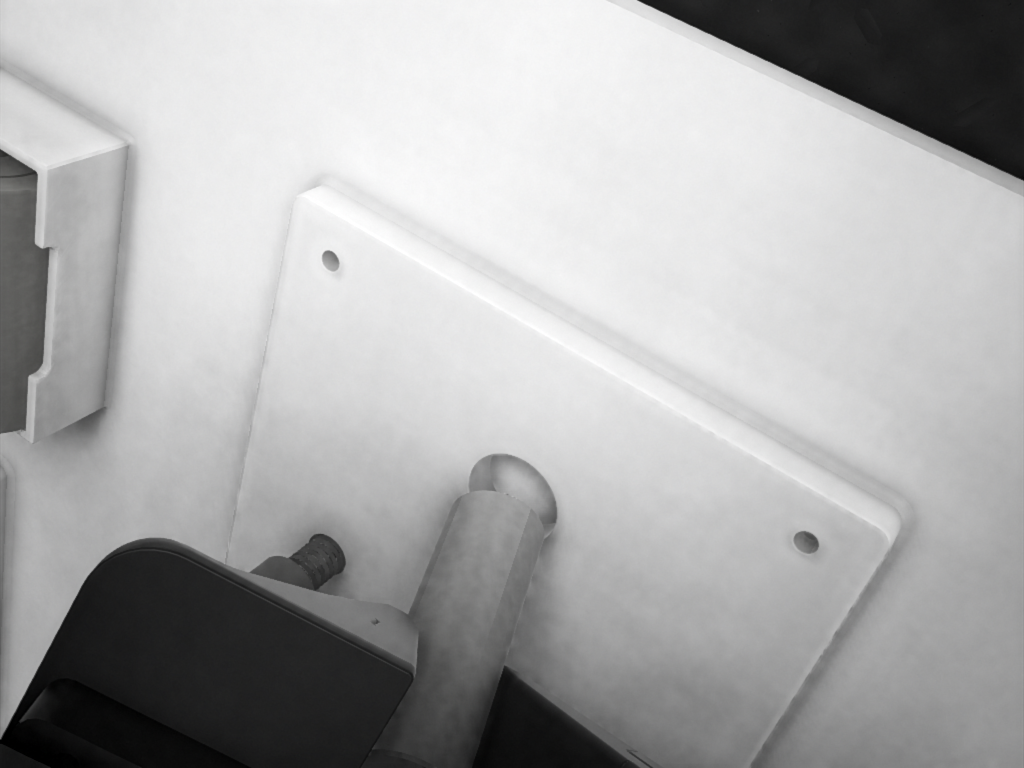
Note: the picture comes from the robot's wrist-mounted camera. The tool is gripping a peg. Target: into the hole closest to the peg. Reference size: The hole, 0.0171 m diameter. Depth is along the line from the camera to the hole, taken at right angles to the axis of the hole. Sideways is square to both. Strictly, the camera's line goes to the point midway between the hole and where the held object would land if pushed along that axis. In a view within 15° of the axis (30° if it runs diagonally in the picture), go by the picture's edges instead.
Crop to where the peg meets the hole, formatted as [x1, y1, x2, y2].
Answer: [270, 268, 770, 768]
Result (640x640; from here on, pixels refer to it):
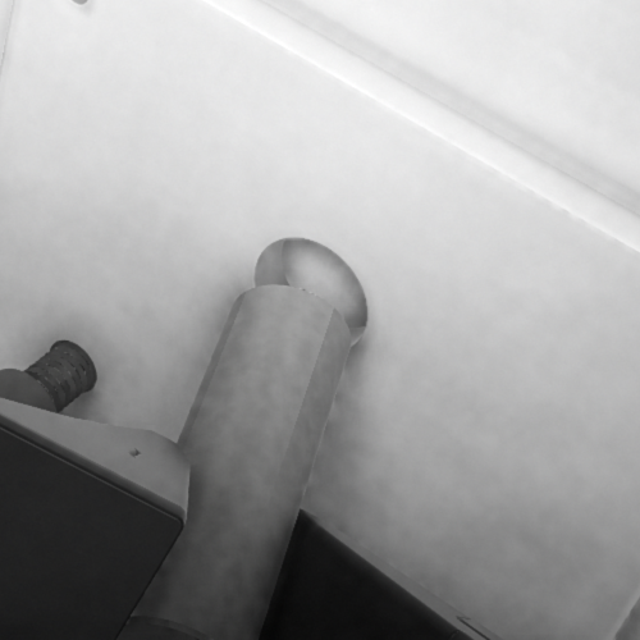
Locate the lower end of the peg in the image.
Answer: (291,326)
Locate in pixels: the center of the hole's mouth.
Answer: (309,297)
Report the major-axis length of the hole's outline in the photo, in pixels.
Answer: 130 px
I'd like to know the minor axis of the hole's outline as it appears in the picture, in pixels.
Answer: 95 px
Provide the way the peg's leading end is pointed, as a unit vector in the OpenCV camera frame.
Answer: [0.25, -0.64, 0.73]
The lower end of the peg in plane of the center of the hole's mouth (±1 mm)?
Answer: no
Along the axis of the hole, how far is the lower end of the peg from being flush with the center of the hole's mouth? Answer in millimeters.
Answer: 7.4 mm
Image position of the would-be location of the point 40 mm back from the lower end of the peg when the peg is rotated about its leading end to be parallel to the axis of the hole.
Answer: (102,504)
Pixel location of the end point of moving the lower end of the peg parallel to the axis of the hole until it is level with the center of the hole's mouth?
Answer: (319,300)
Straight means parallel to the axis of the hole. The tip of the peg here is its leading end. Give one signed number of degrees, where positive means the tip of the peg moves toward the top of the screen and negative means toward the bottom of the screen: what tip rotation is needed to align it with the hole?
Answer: -20
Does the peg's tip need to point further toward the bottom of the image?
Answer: Yes
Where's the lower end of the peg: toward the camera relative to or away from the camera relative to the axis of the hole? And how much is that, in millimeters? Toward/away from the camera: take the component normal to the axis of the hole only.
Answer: toward, 1.1 mm
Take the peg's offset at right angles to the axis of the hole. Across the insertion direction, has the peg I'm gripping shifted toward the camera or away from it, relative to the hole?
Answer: It has shifted toward the camera.
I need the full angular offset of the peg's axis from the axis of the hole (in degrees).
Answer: 20°
